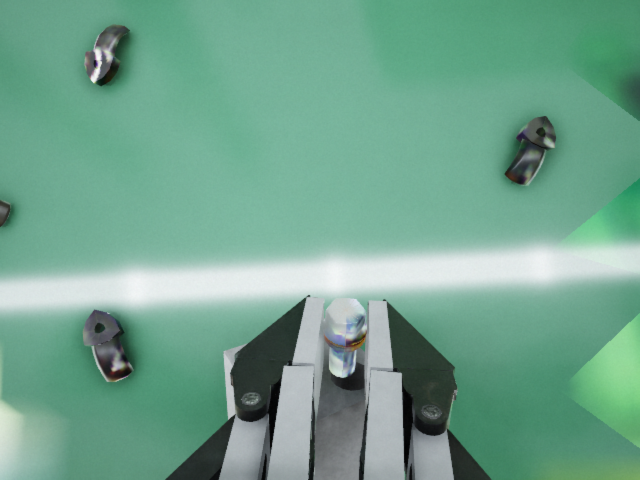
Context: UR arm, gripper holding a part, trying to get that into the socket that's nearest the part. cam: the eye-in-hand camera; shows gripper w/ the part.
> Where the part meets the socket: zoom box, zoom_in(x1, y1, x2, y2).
zoom_in(260, 250, 440, 430)
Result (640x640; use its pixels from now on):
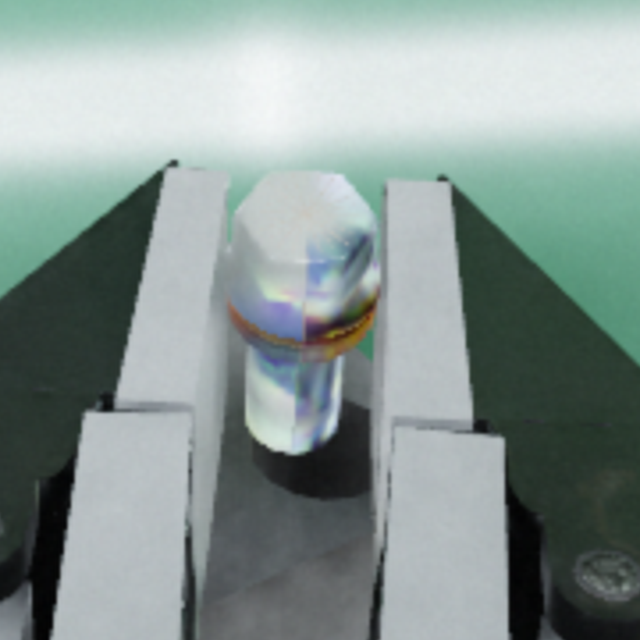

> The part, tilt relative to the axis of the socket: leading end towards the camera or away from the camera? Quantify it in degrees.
away, 13°

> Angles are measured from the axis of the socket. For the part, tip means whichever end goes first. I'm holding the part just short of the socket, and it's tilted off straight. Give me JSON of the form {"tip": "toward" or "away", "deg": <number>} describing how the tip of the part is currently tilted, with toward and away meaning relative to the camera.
{"tip": "away", "deg": 13}

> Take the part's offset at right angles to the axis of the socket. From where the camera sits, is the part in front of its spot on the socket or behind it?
behind

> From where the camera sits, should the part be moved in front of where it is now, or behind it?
in front

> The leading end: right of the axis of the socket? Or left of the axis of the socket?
left

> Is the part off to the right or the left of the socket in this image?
The left
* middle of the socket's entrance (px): [323, 445]
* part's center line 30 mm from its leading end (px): [305, 220]
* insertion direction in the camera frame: [-0.03, 0.90, 0.43]
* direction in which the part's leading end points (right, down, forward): [-0.01, 0.78, 0.62]
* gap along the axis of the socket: 1.5 mm
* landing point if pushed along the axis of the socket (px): [290, 430]
